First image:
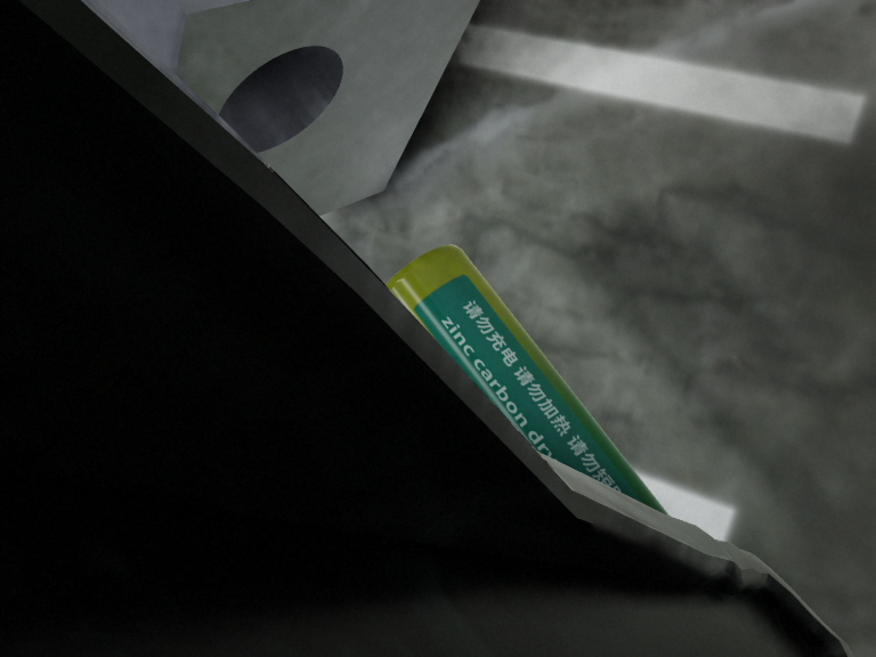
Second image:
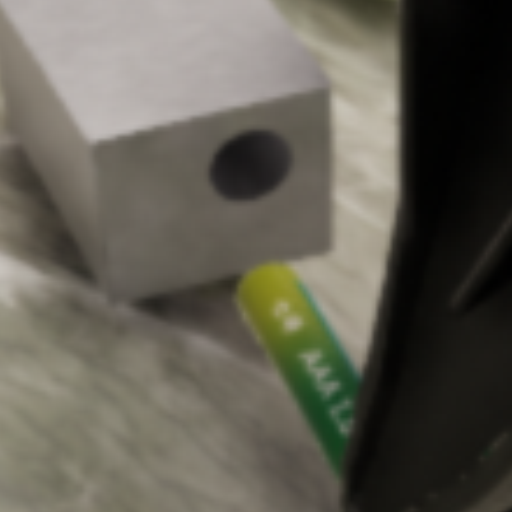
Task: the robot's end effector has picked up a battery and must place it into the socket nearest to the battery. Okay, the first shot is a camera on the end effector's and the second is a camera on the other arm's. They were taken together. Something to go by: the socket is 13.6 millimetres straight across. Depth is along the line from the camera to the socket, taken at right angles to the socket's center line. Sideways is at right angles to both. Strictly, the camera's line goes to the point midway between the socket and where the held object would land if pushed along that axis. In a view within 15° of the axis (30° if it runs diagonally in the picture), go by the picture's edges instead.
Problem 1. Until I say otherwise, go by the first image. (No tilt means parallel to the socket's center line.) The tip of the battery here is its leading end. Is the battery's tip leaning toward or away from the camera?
It's leaning away from the camera.
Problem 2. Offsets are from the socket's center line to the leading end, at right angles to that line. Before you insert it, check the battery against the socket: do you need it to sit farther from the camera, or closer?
Closer
